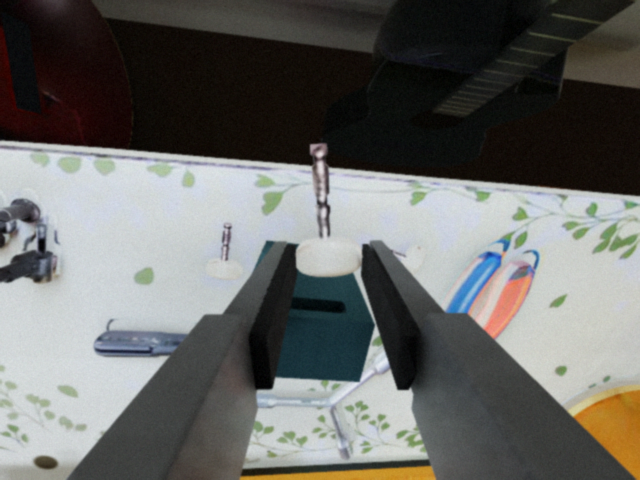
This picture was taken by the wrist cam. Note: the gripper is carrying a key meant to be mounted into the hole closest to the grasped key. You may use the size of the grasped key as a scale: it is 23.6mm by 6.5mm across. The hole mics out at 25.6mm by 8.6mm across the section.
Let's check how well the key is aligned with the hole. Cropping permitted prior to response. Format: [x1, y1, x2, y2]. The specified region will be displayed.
[160, 150, 450, 440]
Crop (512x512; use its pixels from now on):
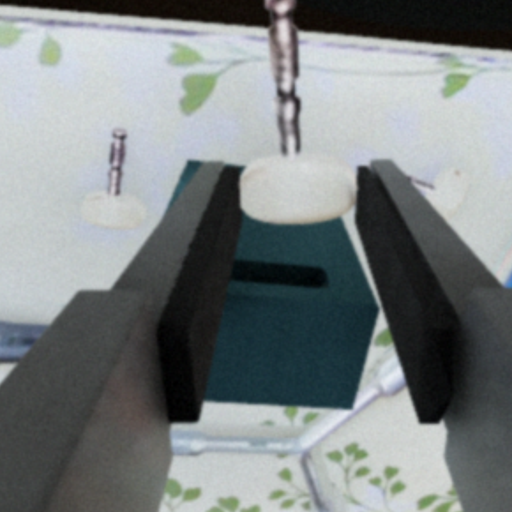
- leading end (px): (300, 218)
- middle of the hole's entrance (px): (274, 273)
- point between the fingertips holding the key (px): (297, 193)
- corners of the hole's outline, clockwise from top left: (221, 258), (324, 267), (330, 289), (219, 279)
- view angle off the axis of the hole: 56 deg
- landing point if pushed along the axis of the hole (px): (286, 295)
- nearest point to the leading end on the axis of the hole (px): (286, 201)
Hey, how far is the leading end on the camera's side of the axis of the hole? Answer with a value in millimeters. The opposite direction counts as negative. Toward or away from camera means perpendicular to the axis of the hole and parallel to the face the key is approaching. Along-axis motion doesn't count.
7
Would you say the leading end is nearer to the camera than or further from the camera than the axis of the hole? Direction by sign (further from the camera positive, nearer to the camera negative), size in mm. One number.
-7
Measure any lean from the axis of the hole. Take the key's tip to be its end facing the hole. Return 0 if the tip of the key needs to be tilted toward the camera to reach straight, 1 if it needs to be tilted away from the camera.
0
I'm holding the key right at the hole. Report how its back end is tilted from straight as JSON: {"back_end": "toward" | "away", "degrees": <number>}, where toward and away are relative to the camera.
{"back_end": "toward", "degrees": 2}
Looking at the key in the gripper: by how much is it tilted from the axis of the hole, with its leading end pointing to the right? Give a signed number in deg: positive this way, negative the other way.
12
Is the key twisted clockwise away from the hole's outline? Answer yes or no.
Yes
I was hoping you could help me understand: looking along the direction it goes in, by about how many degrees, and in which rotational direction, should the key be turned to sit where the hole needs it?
5° counterclockwise
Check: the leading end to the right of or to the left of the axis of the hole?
right
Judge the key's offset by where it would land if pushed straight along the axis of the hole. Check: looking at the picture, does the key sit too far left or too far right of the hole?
Too far right
